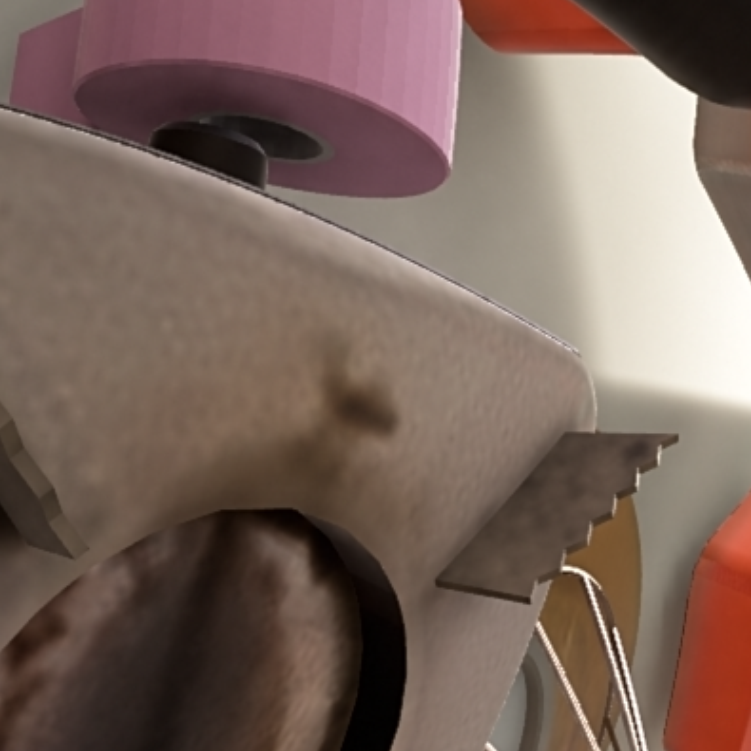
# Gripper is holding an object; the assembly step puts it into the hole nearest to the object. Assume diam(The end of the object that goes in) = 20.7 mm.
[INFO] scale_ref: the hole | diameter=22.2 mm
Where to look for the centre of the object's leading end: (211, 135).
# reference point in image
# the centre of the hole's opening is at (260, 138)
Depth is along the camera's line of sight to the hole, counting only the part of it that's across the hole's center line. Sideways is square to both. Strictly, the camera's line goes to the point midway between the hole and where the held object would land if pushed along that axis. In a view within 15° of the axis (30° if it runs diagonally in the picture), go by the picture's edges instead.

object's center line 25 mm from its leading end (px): (186, 278)
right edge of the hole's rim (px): (322, 152)
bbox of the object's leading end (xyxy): [155, 117, 266, 153]
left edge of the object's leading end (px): (155, 124)
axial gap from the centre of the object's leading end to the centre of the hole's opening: 4 mm
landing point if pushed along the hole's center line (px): (214, 113)
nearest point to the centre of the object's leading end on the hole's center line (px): (257, 159)
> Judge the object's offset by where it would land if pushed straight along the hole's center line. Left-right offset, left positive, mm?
8 mm
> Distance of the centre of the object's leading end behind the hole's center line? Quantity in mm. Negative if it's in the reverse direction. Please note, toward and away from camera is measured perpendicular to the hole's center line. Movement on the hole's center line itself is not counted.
-9
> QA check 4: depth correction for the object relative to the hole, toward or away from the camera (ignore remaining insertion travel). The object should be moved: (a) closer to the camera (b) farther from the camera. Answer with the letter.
b
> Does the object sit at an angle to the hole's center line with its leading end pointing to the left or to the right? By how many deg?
1° right
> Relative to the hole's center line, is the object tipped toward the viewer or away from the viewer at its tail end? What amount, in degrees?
3° away
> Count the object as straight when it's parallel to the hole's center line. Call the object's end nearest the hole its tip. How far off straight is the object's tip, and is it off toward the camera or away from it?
3°, toward the camera
